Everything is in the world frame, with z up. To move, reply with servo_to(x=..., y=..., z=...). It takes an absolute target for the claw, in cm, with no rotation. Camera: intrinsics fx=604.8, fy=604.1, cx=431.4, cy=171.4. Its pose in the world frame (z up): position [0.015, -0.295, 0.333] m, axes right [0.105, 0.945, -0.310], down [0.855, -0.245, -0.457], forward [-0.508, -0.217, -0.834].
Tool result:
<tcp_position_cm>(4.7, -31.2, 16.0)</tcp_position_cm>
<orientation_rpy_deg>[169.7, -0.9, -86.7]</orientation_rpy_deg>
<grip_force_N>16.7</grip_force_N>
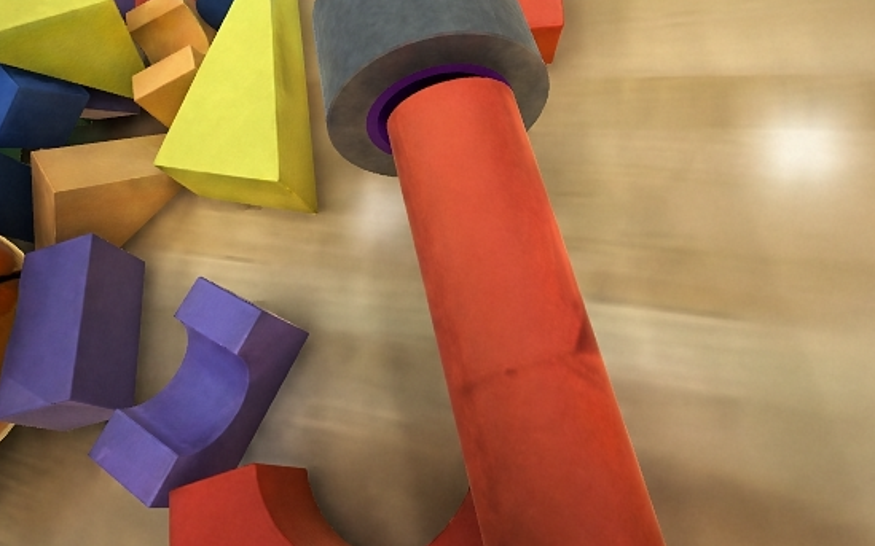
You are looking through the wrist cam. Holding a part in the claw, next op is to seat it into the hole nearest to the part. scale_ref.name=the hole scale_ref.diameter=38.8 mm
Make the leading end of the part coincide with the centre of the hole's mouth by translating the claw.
servo_to(x=4.2, y=-31.6, z=15.4)
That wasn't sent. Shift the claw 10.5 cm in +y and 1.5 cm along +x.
servo_to(x=6.2, y=-20.7, z=16.0)
